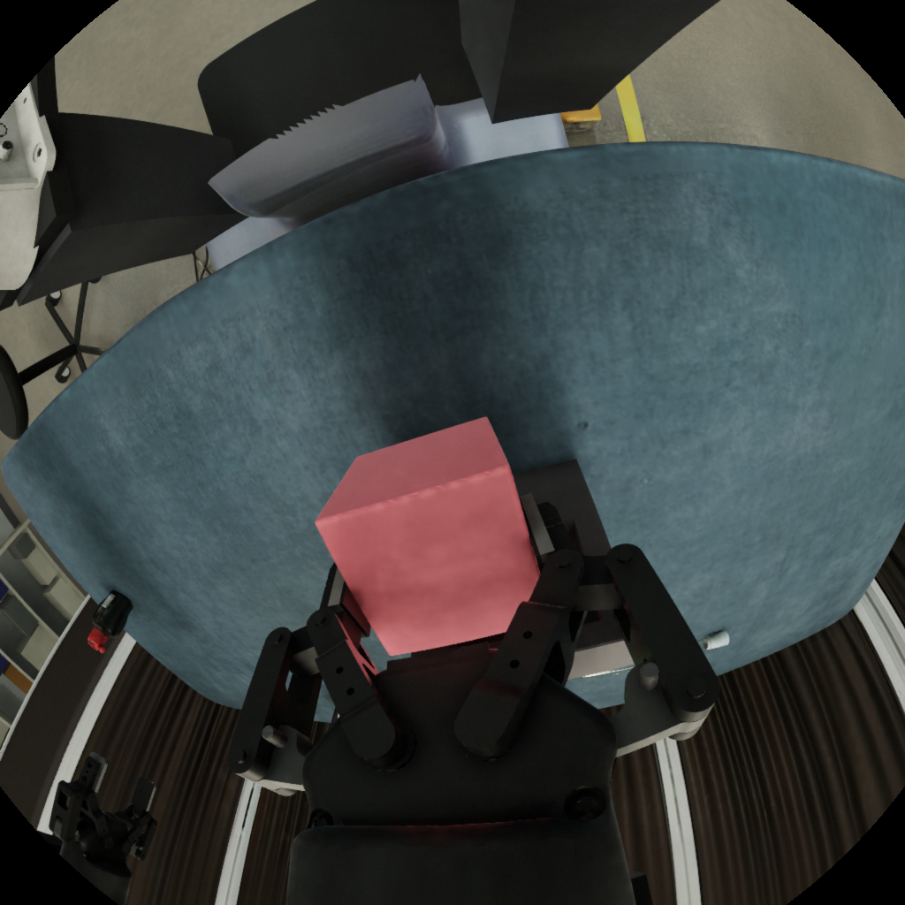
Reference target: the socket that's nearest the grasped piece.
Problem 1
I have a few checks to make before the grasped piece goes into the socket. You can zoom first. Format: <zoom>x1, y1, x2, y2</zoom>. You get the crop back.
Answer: <zoom>280, 350, 730, 800</zoom>
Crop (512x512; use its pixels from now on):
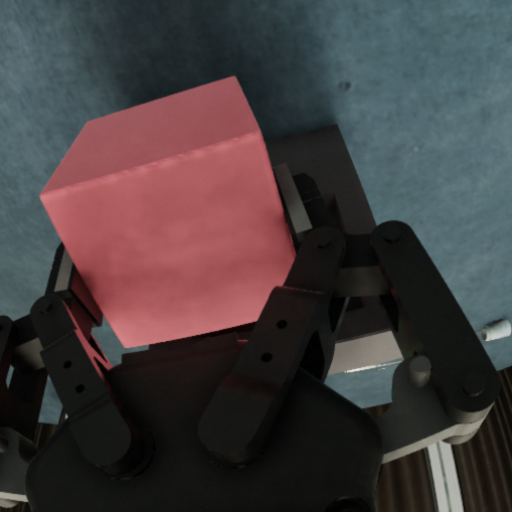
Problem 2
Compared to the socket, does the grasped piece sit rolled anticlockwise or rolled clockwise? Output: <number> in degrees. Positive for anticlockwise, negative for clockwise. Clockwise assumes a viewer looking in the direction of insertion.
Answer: 6
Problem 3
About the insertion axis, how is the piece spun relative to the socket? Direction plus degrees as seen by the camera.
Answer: CCW 6°
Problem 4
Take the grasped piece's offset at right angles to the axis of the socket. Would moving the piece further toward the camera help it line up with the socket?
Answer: No
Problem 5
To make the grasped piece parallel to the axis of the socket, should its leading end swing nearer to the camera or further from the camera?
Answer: further
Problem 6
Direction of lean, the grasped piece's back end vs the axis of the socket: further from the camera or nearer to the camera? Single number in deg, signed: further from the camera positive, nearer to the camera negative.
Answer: 12
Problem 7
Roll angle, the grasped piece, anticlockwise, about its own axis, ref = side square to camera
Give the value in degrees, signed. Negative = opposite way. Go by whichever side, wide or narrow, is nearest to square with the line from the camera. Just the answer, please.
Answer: -12
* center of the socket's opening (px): (271, 260)
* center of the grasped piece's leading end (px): (210, 275)
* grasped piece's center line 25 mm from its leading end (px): (192, 228)
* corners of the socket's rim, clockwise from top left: (197, 221), (334, 190), (366, 307), (191, 339)
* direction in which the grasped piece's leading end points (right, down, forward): [0.30, 0.90, 0.30]
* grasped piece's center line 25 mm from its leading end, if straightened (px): (192, 237)
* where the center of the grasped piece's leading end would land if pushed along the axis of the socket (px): (216, 287)
